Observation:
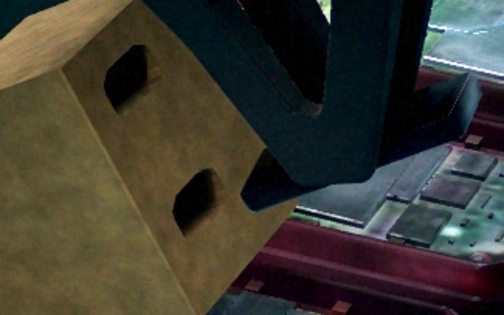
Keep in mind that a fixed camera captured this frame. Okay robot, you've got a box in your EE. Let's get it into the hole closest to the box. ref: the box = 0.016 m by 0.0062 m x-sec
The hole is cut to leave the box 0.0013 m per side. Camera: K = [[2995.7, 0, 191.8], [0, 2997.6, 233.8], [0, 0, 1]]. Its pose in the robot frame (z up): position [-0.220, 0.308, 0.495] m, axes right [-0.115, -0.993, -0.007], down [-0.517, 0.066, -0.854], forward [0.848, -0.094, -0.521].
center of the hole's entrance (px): (199, 202)
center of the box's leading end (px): (254, 182)
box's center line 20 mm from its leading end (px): (345, 148)
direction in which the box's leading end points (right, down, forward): [-0.80, 0.29, 0.52]
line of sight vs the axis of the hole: 55 degrees
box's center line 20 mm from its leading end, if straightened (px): (344, 153)
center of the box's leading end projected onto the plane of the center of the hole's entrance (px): (198, 200)
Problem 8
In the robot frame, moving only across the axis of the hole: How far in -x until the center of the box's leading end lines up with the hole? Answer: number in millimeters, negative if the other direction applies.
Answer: 0.0
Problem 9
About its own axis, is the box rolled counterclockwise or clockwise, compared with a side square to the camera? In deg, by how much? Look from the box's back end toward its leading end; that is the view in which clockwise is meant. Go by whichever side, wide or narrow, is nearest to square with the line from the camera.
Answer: 24 degrees counterclockwise
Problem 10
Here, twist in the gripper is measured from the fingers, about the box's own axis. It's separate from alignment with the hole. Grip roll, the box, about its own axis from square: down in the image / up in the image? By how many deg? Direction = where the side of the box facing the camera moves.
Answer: 7 degrees down
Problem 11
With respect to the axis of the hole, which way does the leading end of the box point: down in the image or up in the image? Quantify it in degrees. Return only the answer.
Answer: 2 degrees down
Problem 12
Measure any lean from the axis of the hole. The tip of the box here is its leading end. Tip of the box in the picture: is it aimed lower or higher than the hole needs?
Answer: lower
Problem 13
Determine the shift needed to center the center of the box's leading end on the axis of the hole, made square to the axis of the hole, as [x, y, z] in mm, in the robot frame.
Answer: [0.0, -0.2, -0.3]
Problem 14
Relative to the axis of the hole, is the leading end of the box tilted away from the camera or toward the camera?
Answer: toward
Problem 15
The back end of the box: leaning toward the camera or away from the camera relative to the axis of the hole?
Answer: away
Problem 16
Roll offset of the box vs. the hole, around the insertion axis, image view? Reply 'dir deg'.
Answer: ccw 7
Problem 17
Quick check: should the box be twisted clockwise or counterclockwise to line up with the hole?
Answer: clockwise
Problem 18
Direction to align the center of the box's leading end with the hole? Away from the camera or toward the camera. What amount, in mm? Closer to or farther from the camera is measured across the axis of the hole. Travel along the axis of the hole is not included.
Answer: 0.2 mm away
